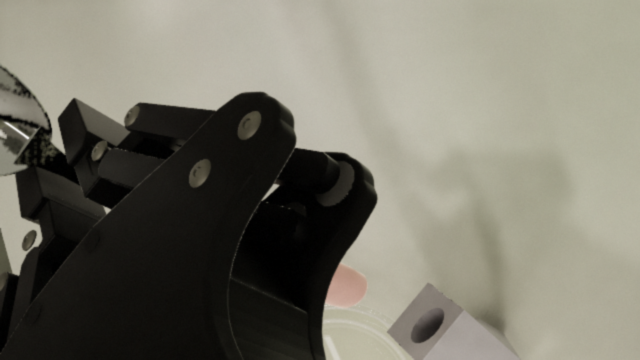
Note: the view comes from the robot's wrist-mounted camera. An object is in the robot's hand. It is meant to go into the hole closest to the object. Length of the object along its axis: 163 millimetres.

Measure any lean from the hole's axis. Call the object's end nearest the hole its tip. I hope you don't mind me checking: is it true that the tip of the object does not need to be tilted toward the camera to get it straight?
No

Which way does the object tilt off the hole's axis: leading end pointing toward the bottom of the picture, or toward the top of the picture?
Up

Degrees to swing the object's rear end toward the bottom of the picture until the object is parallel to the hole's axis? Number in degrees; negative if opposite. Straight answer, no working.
-8

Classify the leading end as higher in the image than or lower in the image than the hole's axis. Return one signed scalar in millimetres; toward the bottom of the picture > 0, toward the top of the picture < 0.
6.8
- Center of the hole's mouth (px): [427, 325]
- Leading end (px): [359, 294]
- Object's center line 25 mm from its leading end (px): [318, 276]
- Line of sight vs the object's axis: 35 deg
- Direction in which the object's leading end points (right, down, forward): [0.57, 0.36, 0.74]
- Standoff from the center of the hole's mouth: 35.4 mm
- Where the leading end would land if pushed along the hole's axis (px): [419, 341]
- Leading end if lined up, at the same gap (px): [368, 277]
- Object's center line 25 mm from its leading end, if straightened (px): [311, 256]
